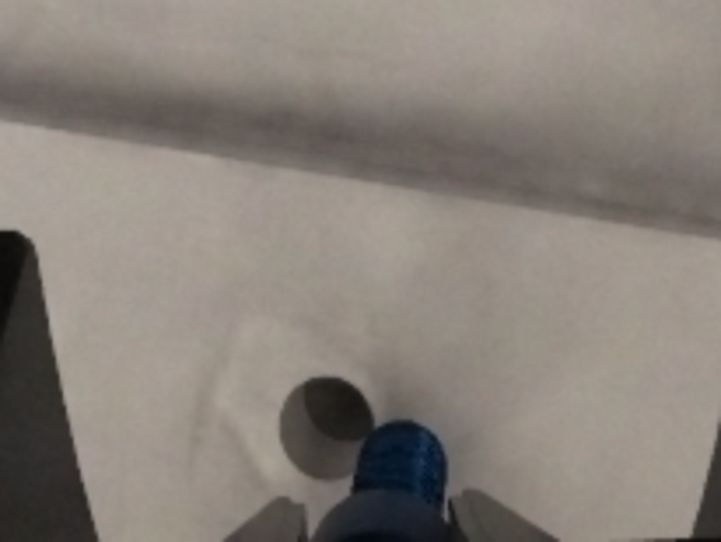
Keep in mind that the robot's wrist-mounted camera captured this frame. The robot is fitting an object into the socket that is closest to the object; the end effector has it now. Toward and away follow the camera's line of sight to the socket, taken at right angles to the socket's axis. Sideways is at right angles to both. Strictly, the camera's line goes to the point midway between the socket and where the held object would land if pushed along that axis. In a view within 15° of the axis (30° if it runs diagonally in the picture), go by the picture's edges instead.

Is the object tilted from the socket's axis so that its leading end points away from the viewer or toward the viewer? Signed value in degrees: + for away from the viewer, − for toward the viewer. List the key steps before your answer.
Leading end at (402, 463)
10 mm back along its center line: (394, 512)
If it were straight, that would be at (389, 495)
The difference has a component of 12.2 px away from the viewer
At about 12.27 px/mm, that's 12.2 / 12.27 = 1.0 mm
Its tail end leans asin(1.0 / 10) = 6° that way, so its leading end points toward the viewer
Answer: -6
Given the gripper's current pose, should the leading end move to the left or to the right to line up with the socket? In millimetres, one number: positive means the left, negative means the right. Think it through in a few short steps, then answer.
Leading end at (402, 463), socket at (326, 428)
Gap along the axis ≈ 3.1 mm
Pushed straight in, it lands at (406, 454)
Its miss has a component of 83.9 px to the right
Scale that way ≈ 11.07 px/mm
Offset = 83.9 / 11.07 = 7.6 mm
Answer: +7.6
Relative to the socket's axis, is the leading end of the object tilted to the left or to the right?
Left
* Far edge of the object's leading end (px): (381, 504)
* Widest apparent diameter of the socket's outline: 103 px
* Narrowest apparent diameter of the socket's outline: 93 px
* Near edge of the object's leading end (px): (423, 423)
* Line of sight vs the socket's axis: 16 deg
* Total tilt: 8 deg
